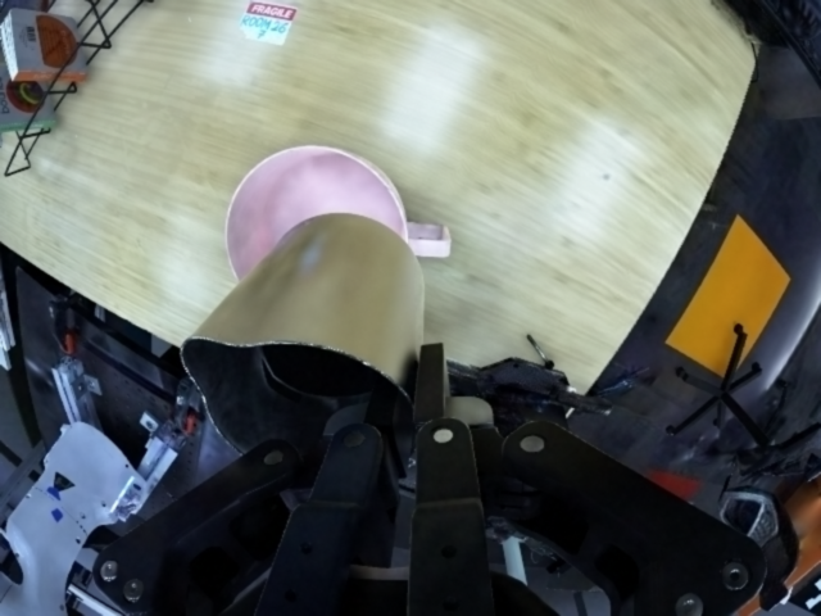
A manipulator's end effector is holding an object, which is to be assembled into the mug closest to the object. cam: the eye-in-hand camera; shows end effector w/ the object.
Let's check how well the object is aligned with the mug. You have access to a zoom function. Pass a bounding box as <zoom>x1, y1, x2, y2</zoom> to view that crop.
<zoom>120, 130, 550, 560</zoom>
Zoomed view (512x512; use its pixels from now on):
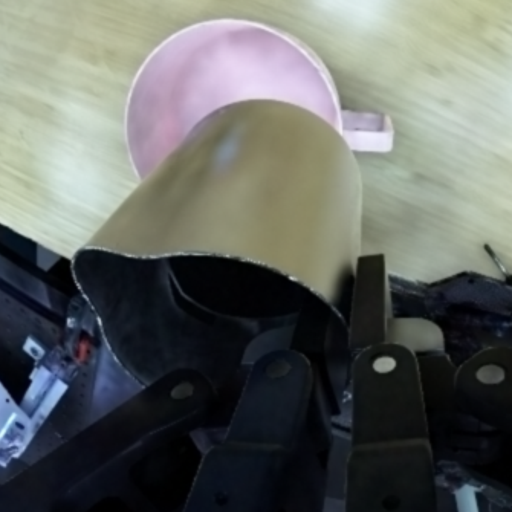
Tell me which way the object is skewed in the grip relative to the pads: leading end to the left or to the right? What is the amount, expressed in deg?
3° left
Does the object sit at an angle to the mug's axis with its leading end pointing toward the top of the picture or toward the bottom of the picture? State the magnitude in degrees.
9° up
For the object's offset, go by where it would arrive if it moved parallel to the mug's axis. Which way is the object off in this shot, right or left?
It's off to the right.
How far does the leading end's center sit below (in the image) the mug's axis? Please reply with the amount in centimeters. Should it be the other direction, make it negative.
0.49
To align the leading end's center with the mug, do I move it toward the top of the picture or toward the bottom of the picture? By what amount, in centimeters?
0.49 cm up
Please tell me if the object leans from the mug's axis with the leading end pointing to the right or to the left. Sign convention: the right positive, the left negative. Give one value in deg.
-1
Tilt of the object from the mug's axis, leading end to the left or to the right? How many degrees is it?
1° left
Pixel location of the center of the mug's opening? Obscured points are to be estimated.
(226, 136)
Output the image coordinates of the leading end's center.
(266, 187)
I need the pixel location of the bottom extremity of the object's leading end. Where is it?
(274, 260)
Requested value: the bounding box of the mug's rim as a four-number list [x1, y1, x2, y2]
[128, 22, 339, 236]
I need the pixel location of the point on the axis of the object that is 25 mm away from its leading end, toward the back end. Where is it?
(256, 223)
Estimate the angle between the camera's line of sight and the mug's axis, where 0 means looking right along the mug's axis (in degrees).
22
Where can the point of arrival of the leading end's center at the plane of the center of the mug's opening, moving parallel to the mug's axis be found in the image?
(287, 143)
